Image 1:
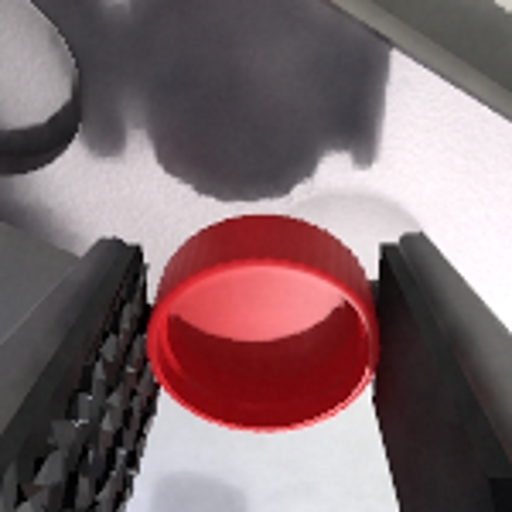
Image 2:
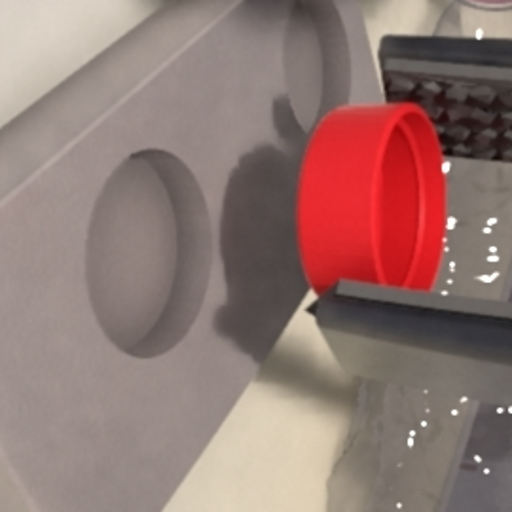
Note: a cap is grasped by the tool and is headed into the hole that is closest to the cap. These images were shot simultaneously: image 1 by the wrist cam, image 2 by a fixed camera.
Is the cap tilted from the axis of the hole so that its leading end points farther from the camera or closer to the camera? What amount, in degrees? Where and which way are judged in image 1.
0.4° farther
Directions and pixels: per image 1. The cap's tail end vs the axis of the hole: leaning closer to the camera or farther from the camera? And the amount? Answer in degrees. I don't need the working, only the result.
0.4° closer
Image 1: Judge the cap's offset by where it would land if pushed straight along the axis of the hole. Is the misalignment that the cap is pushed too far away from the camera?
No
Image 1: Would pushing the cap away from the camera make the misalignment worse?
No
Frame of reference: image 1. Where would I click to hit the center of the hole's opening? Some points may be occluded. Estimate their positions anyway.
x=339, y=264
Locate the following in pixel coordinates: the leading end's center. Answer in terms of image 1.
x=264, y=301
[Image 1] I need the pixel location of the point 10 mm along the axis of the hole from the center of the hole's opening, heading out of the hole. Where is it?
x=342, y=298
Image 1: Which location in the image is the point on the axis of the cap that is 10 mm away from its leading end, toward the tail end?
x=263, y=348
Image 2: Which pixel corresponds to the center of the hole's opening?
x=154, y=253
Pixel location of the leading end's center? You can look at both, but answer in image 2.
x=340, y=208
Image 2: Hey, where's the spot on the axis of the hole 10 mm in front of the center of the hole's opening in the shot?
x=211, y=257
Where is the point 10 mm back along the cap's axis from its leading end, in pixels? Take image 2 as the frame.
x=404, y=209
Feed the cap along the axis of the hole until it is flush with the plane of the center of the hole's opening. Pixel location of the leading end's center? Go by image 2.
x=207, y=207
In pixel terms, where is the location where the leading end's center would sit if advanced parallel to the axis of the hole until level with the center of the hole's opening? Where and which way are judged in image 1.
x=269, y=218
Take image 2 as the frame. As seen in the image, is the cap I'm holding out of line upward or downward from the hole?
upward
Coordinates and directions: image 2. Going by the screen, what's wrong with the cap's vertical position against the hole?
It's high
